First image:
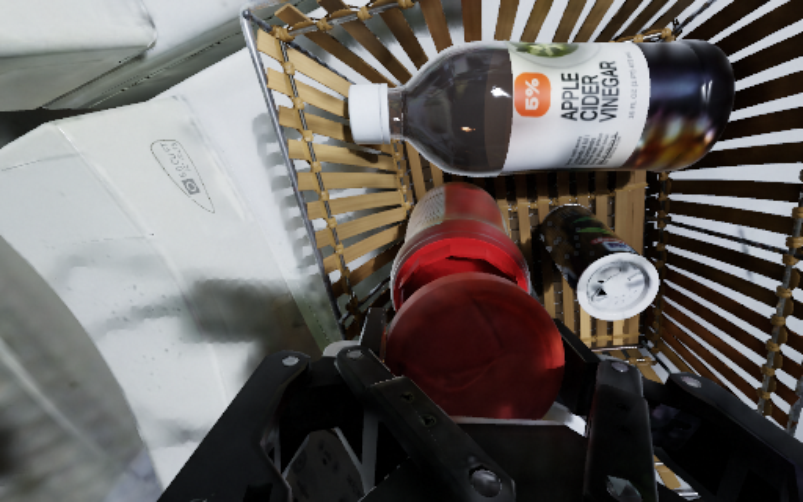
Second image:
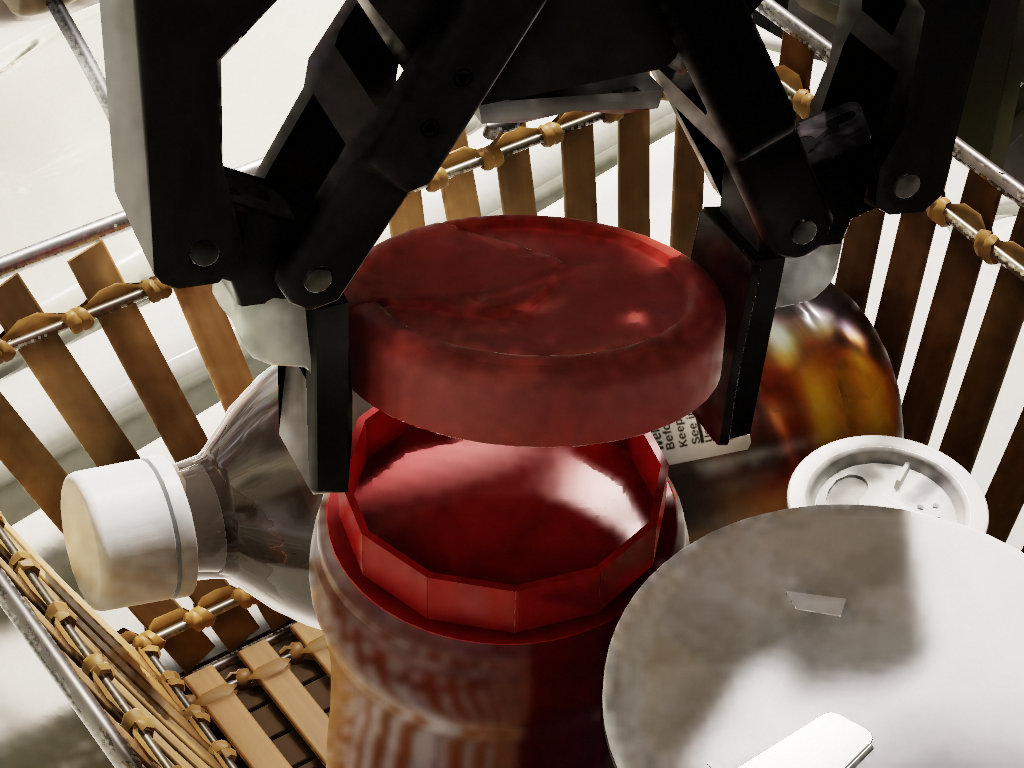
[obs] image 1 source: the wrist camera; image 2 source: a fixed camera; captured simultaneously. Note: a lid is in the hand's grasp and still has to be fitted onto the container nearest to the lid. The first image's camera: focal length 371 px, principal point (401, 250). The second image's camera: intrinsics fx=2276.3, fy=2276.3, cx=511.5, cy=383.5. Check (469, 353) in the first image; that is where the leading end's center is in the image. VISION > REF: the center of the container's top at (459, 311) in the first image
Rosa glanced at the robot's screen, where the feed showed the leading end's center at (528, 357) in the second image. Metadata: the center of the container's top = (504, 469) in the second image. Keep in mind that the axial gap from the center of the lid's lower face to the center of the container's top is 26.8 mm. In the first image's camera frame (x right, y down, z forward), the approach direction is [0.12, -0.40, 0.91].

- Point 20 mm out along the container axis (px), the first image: (460, 338)
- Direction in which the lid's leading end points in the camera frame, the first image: [0.01, -0.17, 0.99]
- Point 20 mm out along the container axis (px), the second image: (506, 385)
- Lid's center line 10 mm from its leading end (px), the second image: (530, 303)
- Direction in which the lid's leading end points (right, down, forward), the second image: [-0.03, 0.89, 0.45]
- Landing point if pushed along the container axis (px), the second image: (524, 470)
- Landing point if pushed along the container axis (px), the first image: (466, 315)

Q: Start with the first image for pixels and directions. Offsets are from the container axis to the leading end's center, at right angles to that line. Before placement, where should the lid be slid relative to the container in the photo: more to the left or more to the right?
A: It should be slid more to the left.

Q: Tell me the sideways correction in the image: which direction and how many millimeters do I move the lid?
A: Left, 3 mm

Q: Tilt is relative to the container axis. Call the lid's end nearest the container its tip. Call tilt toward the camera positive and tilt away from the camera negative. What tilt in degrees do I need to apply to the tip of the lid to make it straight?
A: +13.3°

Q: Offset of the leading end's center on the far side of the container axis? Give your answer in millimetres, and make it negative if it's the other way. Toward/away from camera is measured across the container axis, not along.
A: 2

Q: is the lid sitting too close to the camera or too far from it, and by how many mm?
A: too far from the camera, 2 mm

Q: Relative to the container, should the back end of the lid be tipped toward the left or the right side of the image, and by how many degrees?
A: Toward the left side, 7.9 degrees

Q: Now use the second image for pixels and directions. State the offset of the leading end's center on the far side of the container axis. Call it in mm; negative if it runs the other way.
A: 0
